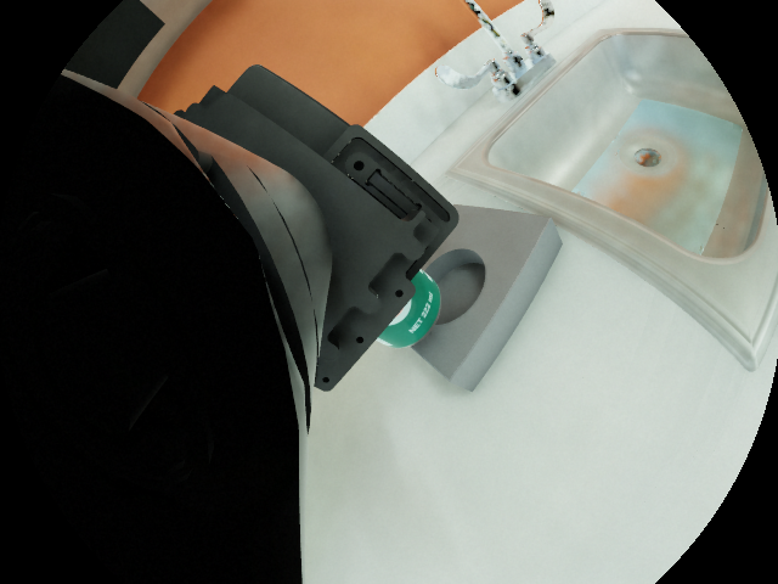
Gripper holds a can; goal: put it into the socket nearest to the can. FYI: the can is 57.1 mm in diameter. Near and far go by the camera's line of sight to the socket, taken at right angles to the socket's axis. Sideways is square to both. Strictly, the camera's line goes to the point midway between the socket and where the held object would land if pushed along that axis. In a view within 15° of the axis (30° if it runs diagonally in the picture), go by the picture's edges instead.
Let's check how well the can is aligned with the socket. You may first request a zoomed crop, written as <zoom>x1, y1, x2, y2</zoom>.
<zoom>320, 200, 560, 440</zoom>
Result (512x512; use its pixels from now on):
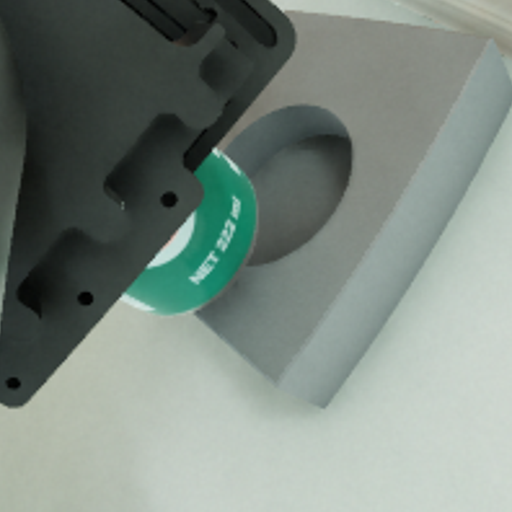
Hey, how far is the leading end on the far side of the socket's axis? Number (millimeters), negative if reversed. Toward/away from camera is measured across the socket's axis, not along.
+7.2
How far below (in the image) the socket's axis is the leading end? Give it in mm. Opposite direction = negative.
+31.4
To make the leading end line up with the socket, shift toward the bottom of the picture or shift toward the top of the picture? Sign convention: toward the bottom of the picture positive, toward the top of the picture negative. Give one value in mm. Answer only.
-31.4
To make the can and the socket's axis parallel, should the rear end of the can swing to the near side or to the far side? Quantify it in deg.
0.6 degrees to the far side
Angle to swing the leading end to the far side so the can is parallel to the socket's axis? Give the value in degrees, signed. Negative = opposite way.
-0.6
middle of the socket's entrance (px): (270, 180)
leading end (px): (200, 245)
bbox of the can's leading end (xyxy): [147, 181, 260, 313]
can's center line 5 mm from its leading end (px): (190, 238)
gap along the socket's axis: 1.0 mm
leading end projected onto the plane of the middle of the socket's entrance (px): (202, 246)
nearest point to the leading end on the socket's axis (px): (268, 179)
